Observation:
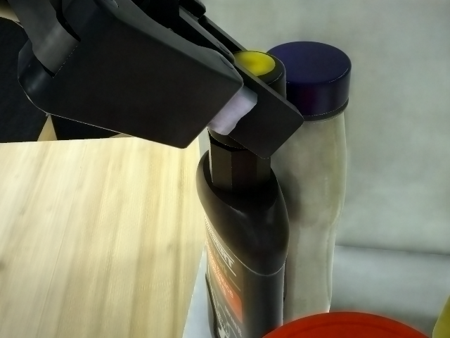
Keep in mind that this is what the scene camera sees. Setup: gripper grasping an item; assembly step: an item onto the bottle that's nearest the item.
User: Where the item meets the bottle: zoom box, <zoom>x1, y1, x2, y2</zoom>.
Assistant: <zoom>160, 40, 320, 200</zoom>
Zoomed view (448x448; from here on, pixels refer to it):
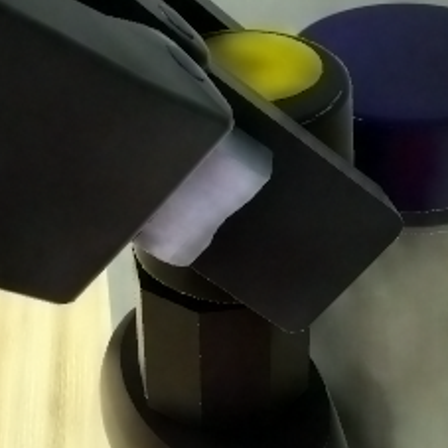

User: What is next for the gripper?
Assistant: Shift the item 3.4 mm to the left and 1.3 mm toward the viewer. Then push it straight on.
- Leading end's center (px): (243, 238)
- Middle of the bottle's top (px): (220, 257)
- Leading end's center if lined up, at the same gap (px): (220, 243)
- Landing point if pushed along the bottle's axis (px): (243, 252)
